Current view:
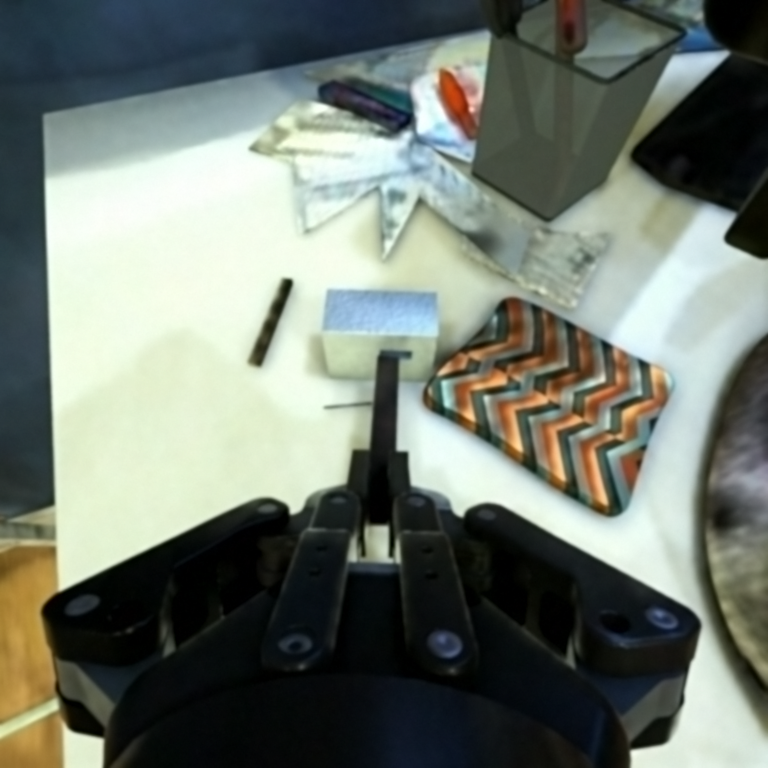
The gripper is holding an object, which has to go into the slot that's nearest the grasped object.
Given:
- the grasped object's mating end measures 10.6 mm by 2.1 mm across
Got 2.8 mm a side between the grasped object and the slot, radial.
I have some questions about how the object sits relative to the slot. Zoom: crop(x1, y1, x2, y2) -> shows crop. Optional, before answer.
crop(310, 290, 450, 430)
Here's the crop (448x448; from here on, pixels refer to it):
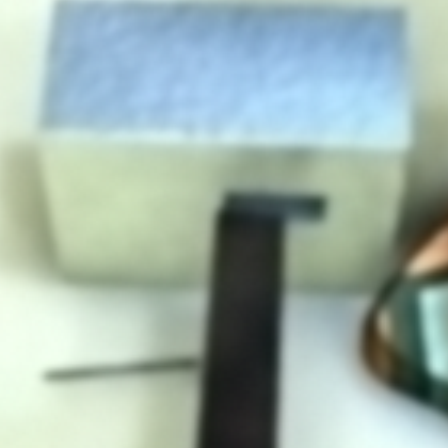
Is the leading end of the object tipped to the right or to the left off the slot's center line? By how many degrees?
0°
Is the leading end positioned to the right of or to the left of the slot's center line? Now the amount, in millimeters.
Left, 3.6 mm
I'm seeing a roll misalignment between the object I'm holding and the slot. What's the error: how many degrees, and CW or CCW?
11° CW
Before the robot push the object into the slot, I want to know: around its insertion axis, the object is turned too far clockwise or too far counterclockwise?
Too far clockwise
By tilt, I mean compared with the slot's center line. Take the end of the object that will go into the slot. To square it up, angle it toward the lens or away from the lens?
Toward the lens
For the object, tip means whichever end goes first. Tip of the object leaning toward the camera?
No
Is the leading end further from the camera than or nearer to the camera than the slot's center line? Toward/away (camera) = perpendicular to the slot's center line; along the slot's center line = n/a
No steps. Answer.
Nearer
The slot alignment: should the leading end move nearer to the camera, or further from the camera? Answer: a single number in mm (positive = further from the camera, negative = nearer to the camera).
5.0
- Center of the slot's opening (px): (274, 207)
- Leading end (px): (250, 215)
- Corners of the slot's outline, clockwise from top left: (221, 191), (328, 195), (325, 223), (221, 219)
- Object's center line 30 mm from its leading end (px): (242, 373)
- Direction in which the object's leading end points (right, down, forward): [0.04, -0.75, 0.66]
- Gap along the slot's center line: 4.9 mm
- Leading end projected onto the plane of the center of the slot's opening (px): (251, 188)
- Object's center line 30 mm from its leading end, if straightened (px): (242, 395)
